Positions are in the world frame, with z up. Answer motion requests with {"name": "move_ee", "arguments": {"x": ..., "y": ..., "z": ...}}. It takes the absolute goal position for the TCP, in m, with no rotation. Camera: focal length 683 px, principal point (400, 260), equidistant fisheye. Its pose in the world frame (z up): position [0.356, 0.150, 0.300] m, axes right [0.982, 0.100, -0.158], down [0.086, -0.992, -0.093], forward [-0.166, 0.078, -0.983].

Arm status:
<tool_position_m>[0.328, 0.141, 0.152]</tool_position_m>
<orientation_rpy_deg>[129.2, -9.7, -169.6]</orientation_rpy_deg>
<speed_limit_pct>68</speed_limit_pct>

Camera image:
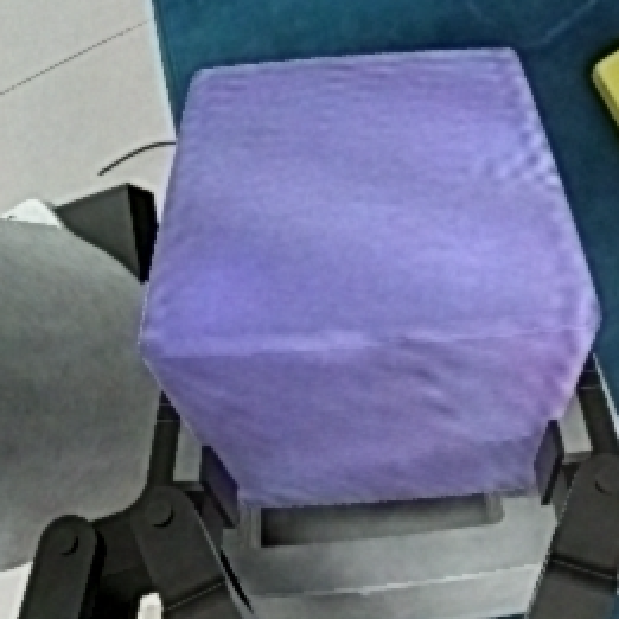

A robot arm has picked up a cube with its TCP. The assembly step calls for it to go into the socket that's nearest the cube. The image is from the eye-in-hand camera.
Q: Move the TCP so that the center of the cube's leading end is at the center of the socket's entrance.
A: {"name": "move_ee", "arguments": {"x": 0.320, "y": 0.122, "z": 0.131}}
